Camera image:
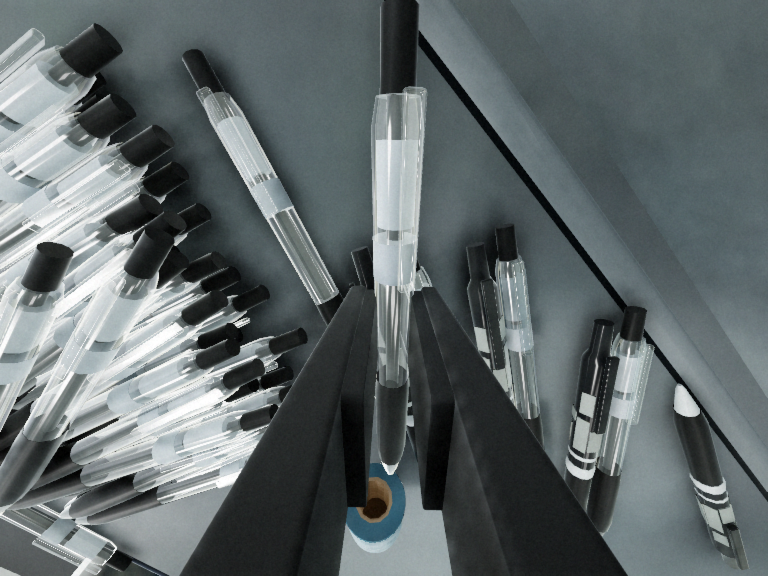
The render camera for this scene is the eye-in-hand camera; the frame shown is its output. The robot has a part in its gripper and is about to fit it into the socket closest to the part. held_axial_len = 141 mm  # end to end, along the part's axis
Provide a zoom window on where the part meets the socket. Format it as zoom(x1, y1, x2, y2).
zoom(290, 400, 460, 570)
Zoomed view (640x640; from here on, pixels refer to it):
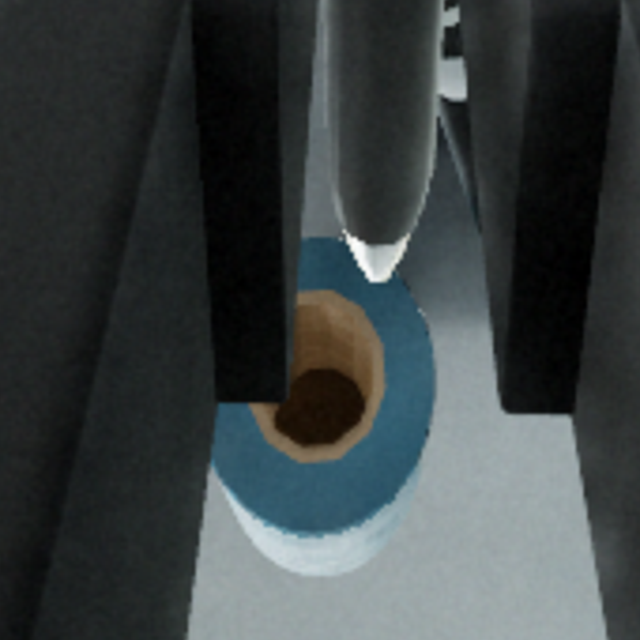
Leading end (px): [377, 272]
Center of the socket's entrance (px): [315, 371]
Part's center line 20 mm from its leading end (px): [379, 167]
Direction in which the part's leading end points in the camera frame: [0.00, 0.87, 0.49]
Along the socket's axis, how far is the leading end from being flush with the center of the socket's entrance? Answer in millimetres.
Can't tell exactly from nearly end-on: roughly 0 to 7 mm. A side view would settle it.
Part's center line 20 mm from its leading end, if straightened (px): [379, 209]
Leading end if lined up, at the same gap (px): [315, 367]
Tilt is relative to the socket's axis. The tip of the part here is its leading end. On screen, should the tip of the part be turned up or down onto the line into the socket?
up
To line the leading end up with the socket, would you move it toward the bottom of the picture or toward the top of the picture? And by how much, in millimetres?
8 mm down
